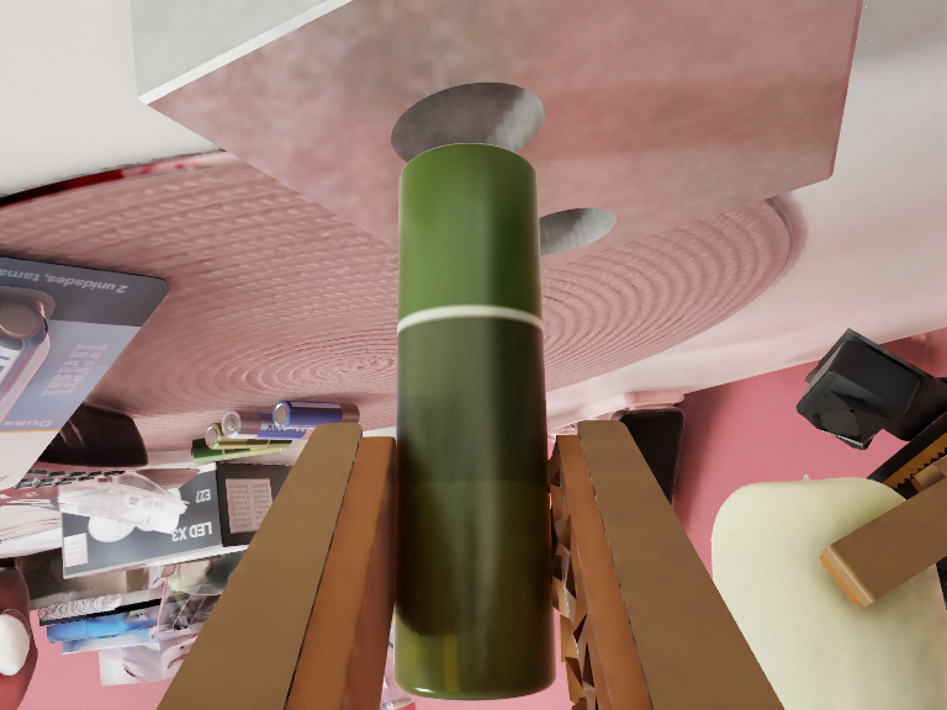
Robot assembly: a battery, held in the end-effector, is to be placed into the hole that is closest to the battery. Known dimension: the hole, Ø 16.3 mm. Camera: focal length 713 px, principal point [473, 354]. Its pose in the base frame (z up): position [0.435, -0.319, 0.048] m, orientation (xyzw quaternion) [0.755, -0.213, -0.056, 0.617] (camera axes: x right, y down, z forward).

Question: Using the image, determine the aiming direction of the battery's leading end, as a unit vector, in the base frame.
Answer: [0.15, -0.07, -0.99]
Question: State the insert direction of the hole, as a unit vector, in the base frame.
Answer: [0.00, 0.00, -1.00]
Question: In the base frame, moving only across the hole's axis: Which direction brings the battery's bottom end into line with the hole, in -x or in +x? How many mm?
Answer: 0.6 mm +x
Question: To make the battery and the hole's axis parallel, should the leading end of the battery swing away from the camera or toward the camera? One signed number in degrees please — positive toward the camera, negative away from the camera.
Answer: +1
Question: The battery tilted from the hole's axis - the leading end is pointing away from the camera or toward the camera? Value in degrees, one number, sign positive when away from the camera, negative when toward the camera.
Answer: +1
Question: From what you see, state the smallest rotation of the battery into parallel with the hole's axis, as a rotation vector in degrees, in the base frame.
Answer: [4, 9, 0]
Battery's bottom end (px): [468, 163]
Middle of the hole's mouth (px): [468, 130]
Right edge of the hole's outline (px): [544, 114]
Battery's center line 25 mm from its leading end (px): [471, 401]
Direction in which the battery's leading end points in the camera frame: [-0.01, -0.97, 0.24]
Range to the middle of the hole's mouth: 7.8 cm
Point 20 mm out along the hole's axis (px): [504, 310]
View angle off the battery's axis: 61°
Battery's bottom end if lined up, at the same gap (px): [474, 162]
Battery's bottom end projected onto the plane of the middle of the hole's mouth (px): [462, 132]
